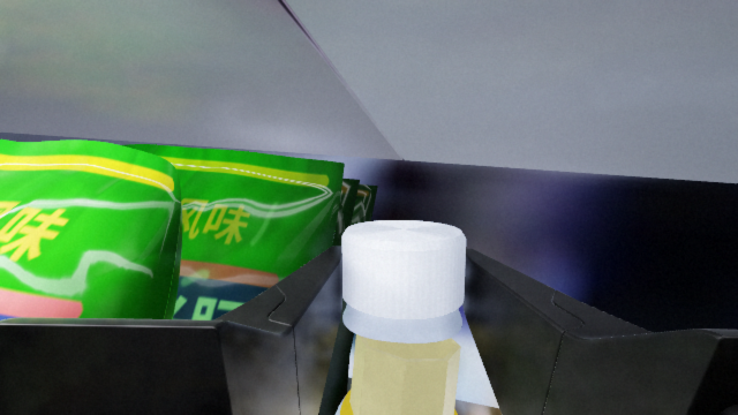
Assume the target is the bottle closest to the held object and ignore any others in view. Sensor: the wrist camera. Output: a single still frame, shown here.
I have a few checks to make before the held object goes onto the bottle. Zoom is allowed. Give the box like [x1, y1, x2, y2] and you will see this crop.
[300, 200, 510, 410]
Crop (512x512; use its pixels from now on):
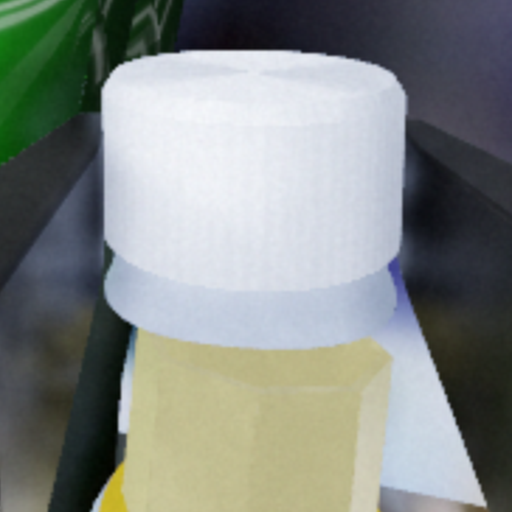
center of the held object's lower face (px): (248, 275)
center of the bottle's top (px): (262, 336)
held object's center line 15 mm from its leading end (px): (250, 161)
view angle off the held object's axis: 65.8°
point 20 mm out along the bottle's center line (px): (278, 177)
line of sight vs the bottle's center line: 68.6°
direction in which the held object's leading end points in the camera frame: [0.00, 0.99, 0.12]
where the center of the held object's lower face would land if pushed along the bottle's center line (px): (243, 326)
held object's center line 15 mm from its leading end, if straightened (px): (260, 158)
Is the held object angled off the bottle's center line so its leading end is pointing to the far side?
yes
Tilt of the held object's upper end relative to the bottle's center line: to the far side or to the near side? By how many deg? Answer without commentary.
6.6° to the near side
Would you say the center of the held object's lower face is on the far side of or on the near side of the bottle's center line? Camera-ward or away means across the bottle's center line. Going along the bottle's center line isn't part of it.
far side
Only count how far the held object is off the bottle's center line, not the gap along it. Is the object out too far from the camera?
Yes
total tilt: 7.9°
